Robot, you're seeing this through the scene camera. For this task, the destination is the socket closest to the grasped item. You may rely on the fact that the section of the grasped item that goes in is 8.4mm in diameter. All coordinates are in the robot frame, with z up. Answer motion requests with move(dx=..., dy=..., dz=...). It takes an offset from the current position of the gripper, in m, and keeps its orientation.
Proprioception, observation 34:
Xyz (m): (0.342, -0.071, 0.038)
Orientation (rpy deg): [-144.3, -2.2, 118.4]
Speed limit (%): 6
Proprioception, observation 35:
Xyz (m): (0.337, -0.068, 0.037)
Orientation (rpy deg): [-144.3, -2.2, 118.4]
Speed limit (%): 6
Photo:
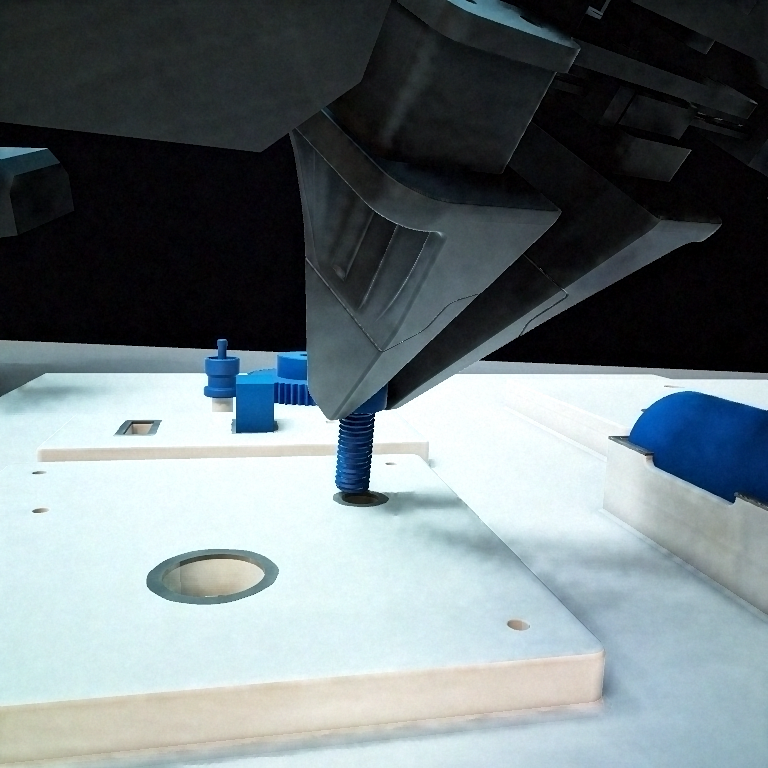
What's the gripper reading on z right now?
0.037 m
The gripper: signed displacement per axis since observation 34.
(-0.005, 0.003, -0.001)
